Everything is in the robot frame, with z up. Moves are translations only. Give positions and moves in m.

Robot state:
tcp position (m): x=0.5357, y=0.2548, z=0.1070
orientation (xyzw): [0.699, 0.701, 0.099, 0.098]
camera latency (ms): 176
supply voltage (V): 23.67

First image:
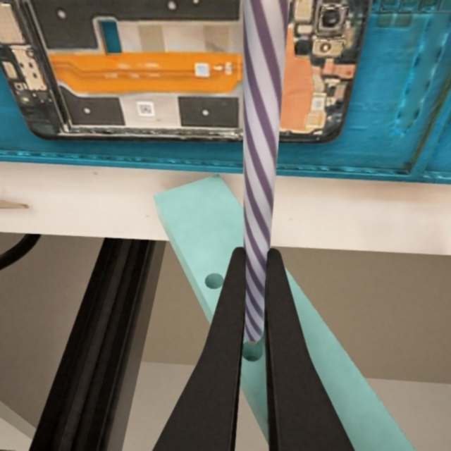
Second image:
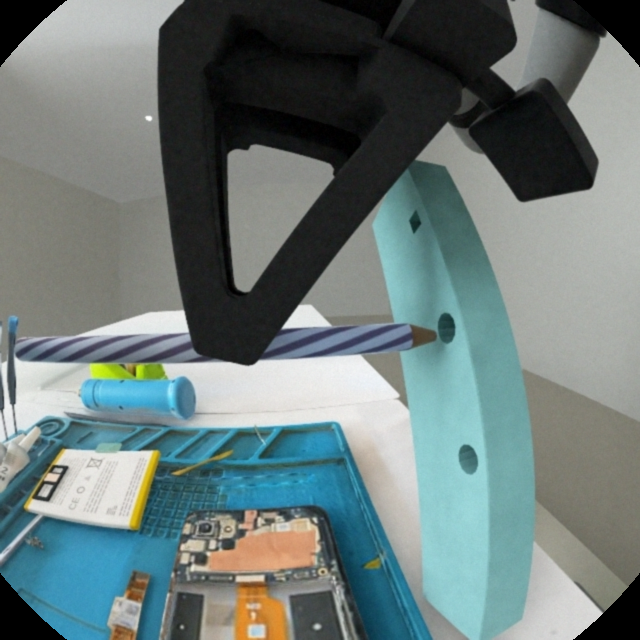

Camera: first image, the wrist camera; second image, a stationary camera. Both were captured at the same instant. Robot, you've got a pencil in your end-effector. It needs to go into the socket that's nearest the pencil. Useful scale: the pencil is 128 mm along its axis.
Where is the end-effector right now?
x=0.5357, y=0.2548, z=0.1070
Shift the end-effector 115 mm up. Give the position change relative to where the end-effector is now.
x=0.0000, y=0.0000, z=0.1150
